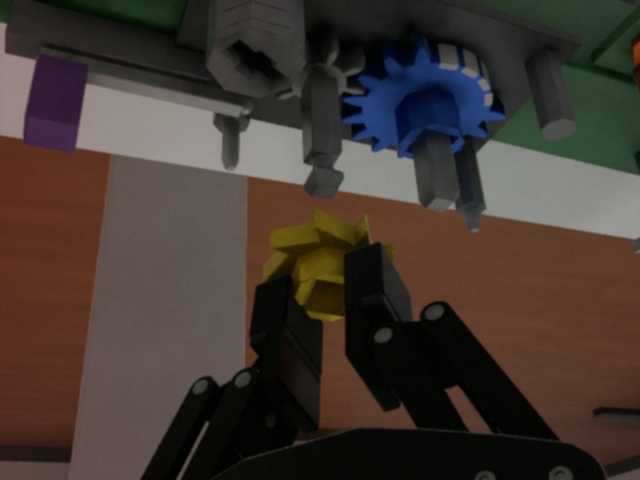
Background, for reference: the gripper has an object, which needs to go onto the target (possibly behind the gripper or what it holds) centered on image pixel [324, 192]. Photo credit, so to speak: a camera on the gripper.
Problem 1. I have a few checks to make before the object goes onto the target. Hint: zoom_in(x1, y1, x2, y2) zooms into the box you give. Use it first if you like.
zoom_in(200, 100, 420, 320)
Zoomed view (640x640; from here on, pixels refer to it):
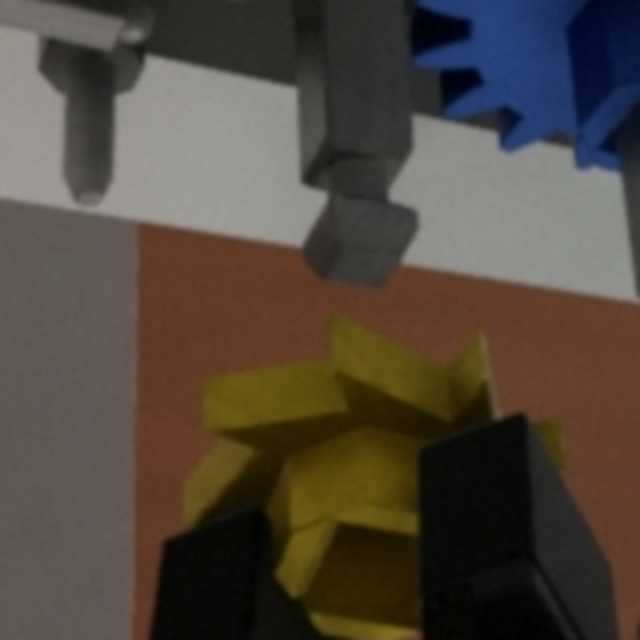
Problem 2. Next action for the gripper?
Tilt the object's rear end 15° to the far side, pivoting on its leading end. Shift the object 4.7 mm to the near side. Then guide it straight on.
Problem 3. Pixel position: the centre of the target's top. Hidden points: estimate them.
(362, 269)
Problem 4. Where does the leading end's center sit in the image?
(369, 447)
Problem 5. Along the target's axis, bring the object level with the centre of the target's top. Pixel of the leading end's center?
(362, 299)
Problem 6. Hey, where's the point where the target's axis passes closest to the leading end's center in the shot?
(369, 419)
